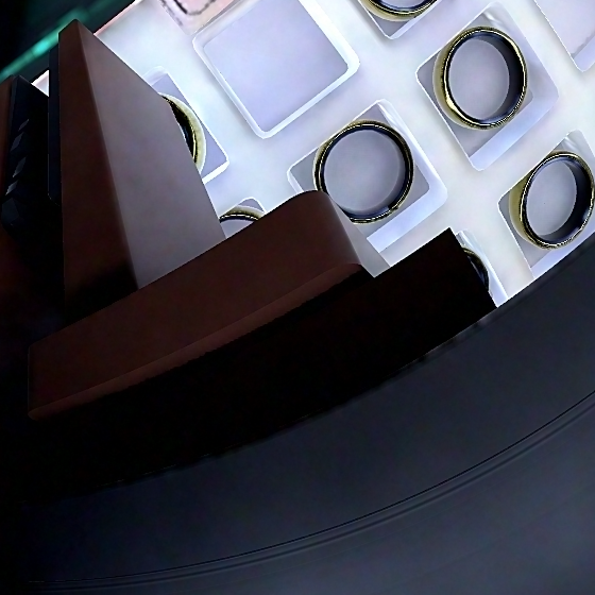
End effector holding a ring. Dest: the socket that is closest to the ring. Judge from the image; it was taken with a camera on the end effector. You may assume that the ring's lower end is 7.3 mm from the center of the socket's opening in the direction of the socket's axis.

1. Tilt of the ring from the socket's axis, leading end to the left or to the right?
right
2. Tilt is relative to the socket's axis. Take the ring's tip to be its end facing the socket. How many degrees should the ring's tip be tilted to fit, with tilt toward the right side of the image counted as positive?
-7°
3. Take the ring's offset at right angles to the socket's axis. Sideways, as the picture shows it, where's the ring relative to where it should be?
Too far right
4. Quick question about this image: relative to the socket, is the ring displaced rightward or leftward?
It's displaced rightward.
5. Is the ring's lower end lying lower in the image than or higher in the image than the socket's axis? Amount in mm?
1 mm higher
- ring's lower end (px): [153, 147]
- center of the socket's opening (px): [147, 148]
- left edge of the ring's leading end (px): [102, 146]
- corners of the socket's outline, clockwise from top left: [68, 133], [160, 63], [231, 163], [132, 230]
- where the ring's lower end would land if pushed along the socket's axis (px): [160, 145]
